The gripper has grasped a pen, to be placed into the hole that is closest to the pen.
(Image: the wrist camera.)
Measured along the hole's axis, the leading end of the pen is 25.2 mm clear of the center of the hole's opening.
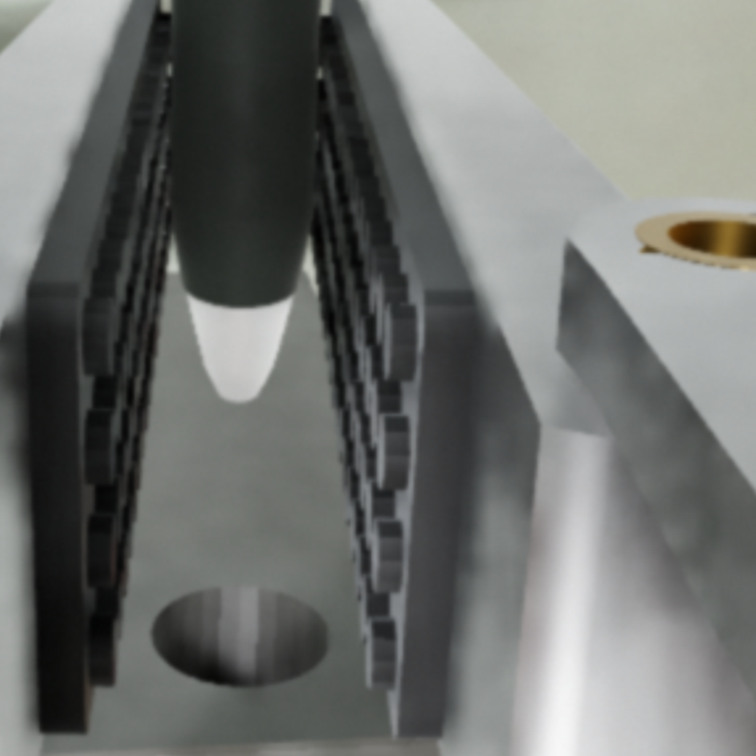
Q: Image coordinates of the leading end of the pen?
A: (238,393)

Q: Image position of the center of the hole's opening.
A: (240,634)

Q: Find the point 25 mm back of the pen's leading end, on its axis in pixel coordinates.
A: (244,105)

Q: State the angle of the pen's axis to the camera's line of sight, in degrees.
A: 61.7°

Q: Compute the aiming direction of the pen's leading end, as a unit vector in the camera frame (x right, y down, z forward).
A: [-0.02, 0.87, 0.49]

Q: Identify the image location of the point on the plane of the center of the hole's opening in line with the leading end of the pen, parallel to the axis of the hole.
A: (229,644)

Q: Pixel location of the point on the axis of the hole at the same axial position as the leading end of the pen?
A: (250,384)

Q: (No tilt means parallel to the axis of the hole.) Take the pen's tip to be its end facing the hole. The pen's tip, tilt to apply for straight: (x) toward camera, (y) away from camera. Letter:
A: x

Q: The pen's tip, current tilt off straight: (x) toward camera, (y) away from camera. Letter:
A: y

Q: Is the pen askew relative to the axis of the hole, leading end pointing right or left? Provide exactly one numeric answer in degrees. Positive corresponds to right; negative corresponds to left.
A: 0.7

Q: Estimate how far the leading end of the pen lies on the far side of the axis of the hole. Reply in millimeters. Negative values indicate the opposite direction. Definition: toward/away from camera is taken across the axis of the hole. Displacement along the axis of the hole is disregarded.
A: -1.8
